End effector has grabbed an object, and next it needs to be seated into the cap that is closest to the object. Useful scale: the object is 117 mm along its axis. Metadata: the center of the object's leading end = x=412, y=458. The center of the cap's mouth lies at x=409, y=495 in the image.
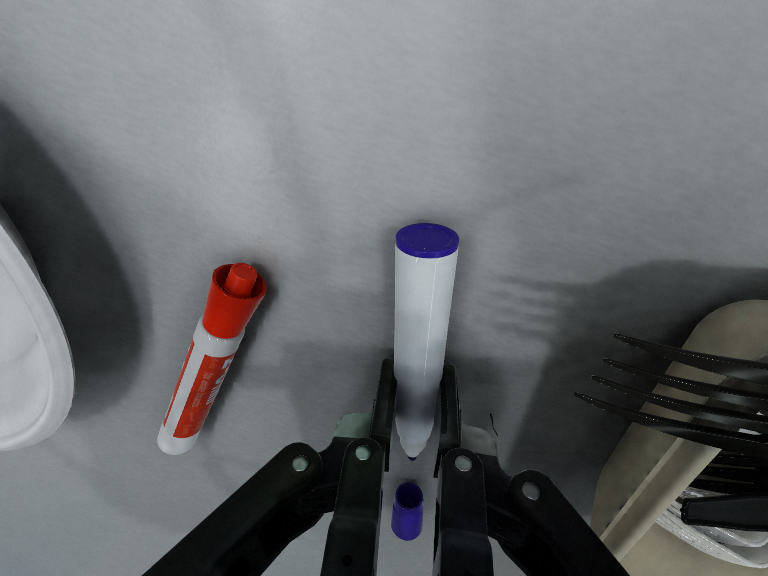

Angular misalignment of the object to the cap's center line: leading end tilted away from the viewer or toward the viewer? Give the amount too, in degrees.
away, 2 degrees
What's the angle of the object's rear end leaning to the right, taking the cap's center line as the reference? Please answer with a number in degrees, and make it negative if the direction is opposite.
-1
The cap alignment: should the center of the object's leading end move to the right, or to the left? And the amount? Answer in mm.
left, 0.2 mm
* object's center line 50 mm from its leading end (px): x=417, y=388
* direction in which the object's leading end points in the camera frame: [0.00, 0.82, 0.58]
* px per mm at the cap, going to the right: 1.9
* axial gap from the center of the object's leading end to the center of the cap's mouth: 33.3 mm
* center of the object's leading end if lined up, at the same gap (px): x=412, y=458
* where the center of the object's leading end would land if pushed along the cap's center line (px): x=409, y=495
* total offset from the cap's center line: 0.2 mm
